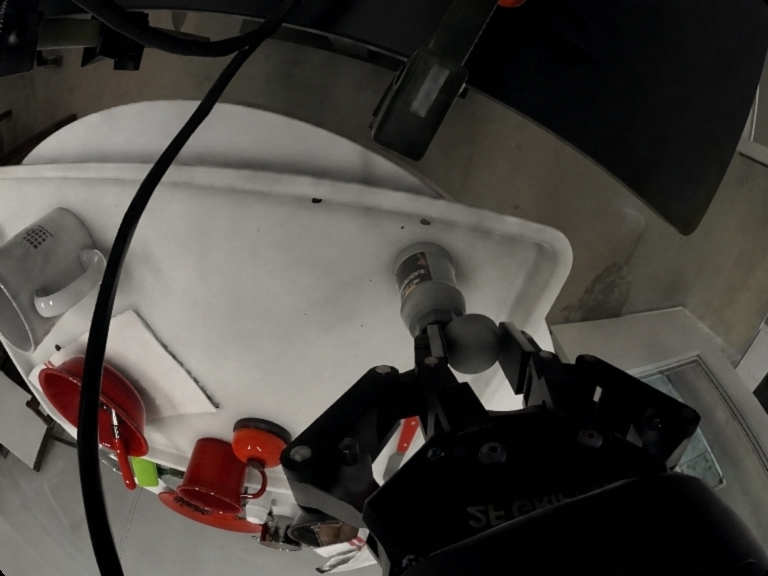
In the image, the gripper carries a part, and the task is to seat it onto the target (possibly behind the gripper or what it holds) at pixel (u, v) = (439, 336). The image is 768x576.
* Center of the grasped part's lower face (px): (470, 340)
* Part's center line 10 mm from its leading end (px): (474, 351)
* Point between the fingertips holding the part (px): (468, 341)
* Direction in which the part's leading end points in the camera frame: [0.05, -0.38, 0.92]
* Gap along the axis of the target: 8.7 mm
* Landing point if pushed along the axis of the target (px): (466, 329)

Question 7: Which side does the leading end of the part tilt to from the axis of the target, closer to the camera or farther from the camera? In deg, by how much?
13° farther
